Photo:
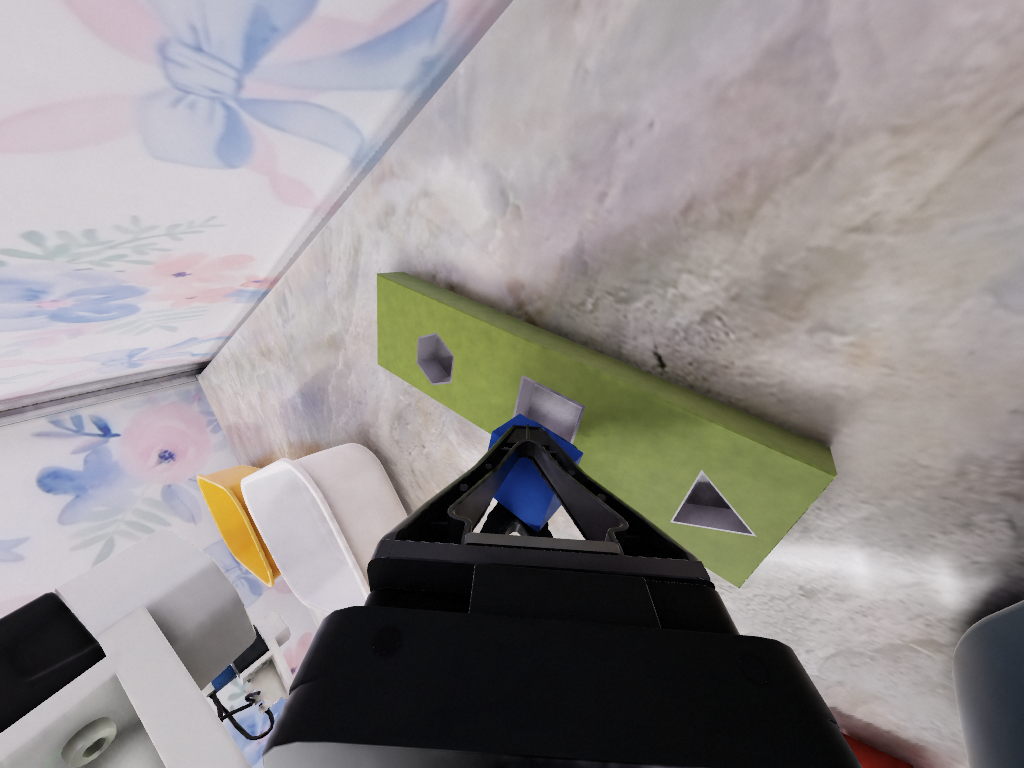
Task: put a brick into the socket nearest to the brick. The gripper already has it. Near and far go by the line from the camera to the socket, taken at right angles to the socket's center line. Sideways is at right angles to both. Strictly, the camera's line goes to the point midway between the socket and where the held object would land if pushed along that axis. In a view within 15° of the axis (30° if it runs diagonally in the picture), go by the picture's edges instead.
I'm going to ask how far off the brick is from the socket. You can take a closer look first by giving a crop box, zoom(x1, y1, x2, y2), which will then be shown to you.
zoom(490, 350, 710, 570)
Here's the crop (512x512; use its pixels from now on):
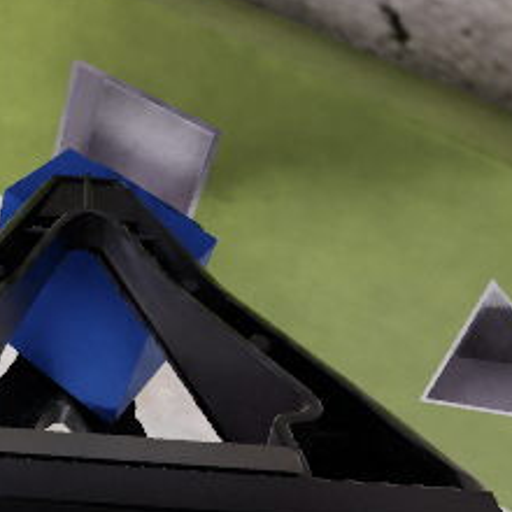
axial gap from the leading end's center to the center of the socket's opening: 17.9 mm
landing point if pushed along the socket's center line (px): (173, 204)
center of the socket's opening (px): (125, 162)
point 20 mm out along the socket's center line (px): (73, 201)
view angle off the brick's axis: 44°
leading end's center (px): (130, 244)
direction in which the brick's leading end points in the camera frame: [0.59, -0.31, 0.75]

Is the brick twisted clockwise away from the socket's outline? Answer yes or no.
Yes

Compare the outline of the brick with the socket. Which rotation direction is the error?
Clockwise

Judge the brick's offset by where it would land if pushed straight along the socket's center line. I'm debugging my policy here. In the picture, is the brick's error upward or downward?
Downward

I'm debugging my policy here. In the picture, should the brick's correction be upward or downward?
Upward

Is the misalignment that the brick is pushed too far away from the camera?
No

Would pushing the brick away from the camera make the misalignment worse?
No
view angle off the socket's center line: 39°

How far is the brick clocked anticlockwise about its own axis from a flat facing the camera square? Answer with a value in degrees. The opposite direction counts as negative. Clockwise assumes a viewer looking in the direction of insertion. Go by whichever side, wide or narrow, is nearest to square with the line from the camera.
21

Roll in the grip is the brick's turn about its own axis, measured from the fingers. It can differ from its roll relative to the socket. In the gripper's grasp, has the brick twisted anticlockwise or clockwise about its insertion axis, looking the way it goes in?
Clockwise

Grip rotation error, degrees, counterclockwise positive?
-8°
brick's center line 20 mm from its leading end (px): (71, 297)
